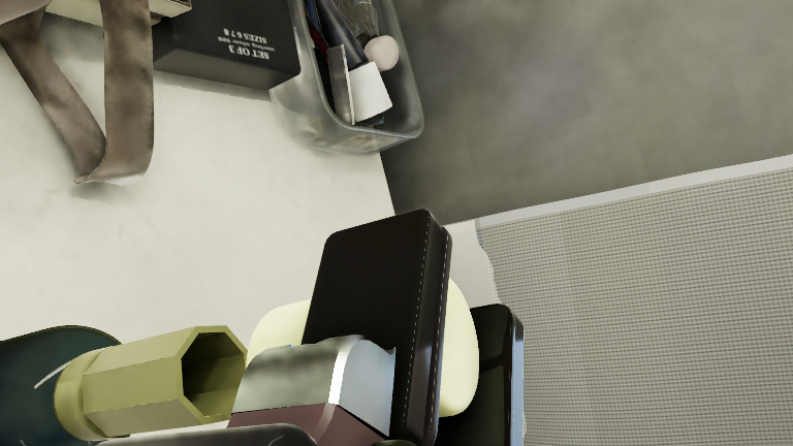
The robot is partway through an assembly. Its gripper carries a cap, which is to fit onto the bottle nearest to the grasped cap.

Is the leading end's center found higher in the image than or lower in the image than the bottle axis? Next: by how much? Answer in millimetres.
Lower, 1.8 mm

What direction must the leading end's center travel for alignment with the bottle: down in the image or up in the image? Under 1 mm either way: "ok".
Up

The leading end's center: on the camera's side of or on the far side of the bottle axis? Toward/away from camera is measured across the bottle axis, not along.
Far side

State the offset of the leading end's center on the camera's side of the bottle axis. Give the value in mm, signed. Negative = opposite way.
-2.3

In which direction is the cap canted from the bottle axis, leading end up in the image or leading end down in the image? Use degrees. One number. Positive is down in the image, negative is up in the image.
1

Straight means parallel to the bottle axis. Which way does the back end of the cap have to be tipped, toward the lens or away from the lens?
Toward the lens

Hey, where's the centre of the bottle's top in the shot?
(215, 373)

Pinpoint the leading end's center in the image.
(288, 370)

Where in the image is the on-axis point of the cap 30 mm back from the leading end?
(424, 344)

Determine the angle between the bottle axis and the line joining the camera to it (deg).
42°

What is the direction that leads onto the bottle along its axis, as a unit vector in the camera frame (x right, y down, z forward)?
[-0.83, 0.24, 0.50]

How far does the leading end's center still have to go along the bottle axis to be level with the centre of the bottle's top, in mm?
17.6 mm

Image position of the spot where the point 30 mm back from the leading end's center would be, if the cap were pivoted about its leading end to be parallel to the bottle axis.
(420, 347)

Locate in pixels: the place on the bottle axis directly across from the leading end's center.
(279, 361)

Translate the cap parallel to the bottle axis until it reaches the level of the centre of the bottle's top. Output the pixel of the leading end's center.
(225, 380)
